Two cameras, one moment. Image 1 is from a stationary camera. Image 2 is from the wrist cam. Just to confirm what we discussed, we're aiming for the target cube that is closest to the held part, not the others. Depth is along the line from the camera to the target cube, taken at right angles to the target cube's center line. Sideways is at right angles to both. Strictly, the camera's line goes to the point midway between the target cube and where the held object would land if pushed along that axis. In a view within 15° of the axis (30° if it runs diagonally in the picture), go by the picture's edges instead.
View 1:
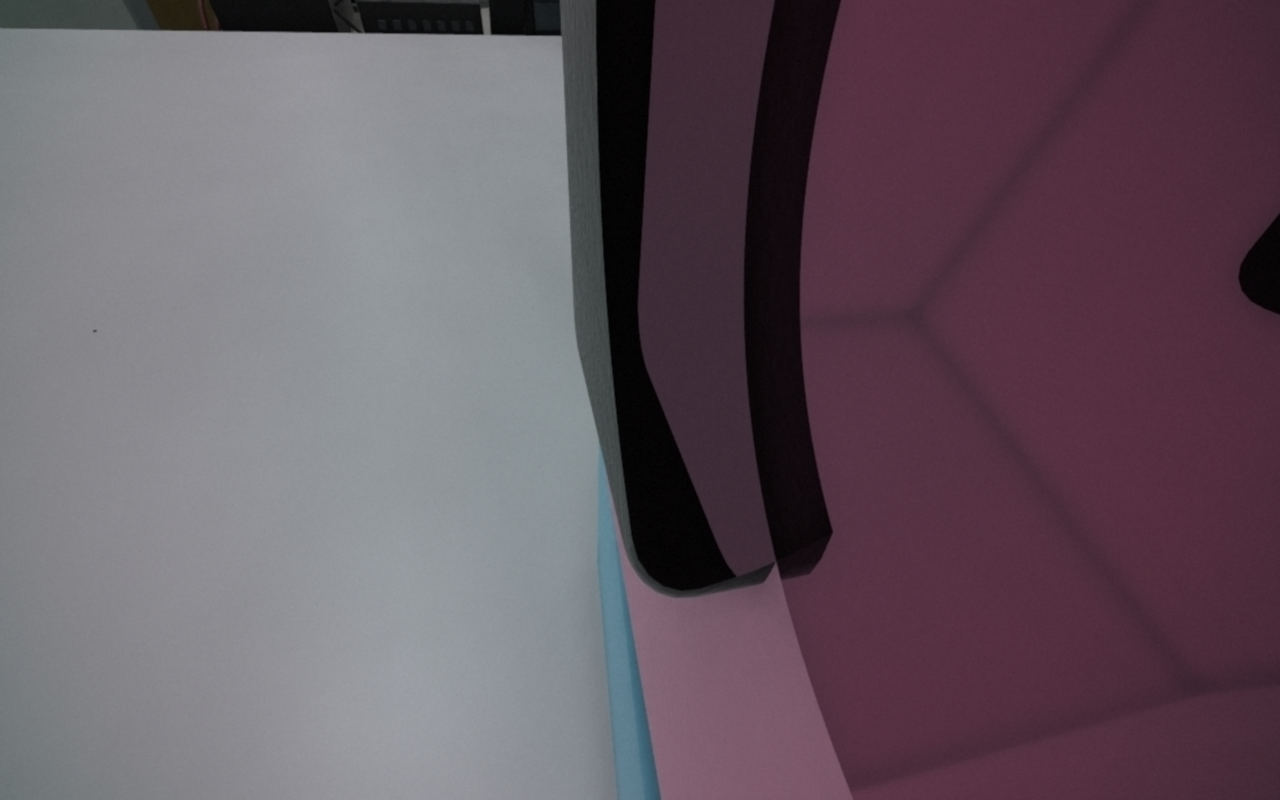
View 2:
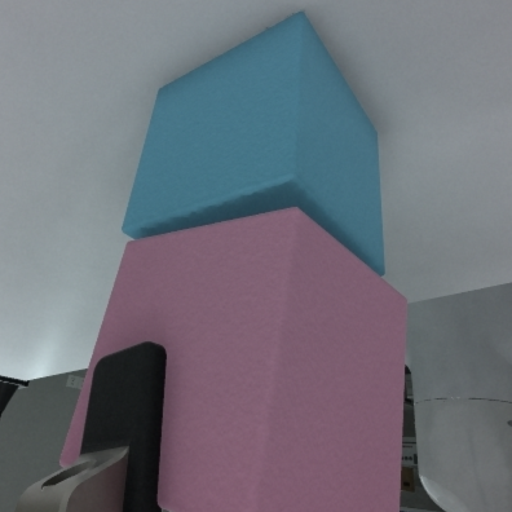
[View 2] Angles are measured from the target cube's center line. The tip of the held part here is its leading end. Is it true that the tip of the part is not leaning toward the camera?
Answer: No

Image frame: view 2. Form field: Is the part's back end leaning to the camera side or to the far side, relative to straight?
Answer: The back end leans 5.1° to the far side.

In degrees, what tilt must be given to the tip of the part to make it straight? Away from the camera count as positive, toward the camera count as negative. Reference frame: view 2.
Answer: +5.1°

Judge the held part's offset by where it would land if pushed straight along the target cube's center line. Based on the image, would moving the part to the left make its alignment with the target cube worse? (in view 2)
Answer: No

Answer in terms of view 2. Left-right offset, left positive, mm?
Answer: -4 mm

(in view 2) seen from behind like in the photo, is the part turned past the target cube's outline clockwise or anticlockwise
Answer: anticlockwise

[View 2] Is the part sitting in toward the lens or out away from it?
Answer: in

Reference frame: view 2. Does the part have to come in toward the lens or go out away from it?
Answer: out

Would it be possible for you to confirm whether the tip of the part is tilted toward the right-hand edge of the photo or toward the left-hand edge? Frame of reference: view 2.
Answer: It is tilted toward the right-hand edge.

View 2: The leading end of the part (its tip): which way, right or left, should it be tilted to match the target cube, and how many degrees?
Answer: Left, 4.6°

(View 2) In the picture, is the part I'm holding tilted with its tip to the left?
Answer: No
